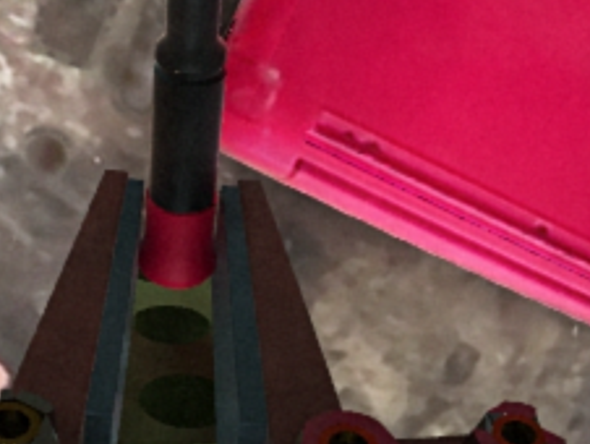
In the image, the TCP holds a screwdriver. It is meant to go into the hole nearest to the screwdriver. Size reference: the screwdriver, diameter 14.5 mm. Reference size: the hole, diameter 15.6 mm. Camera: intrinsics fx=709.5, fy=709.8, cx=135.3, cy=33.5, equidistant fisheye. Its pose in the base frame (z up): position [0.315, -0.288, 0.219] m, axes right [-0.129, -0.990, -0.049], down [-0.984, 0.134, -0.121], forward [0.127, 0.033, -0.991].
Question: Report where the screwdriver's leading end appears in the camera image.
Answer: [176, 262]
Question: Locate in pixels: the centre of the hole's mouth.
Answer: [171, 323]
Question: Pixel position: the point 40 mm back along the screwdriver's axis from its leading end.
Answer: [190, 62]
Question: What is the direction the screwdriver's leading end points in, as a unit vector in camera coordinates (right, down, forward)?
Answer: [-0.02, 0.91, 0.42]
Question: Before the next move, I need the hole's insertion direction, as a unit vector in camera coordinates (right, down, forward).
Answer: [-0.05, 0.99, 0.11]
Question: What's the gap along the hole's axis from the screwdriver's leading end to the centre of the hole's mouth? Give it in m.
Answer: 0.0172 m
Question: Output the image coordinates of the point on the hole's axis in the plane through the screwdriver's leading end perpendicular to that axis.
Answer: [177, 245]
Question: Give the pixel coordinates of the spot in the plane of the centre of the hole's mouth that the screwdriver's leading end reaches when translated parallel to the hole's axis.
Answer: [170, 343]
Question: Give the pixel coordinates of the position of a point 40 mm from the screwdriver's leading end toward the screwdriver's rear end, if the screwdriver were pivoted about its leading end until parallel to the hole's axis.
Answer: [192, 39]
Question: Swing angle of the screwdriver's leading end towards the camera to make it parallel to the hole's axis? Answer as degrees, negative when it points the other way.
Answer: +18.1
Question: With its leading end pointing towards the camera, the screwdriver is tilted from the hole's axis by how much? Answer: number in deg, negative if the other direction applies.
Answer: -18.1
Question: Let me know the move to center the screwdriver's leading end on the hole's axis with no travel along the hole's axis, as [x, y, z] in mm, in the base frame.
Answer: [1.7, -0.4, -7.5]
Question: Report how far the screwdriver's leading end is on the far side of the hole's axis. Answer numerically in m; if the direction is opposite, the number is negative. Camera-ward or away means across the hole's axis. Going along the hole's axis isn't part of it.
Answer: -0.0077
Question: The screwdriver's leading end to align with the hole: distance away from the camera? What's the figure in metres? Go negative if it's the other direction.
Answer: +0.0077
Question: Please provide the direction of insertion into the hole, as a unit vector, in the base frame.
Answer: [-0.95, 0.19, -0.23]
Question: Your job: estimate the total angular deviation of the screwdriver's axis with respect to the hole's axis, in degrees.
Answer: 18.1°
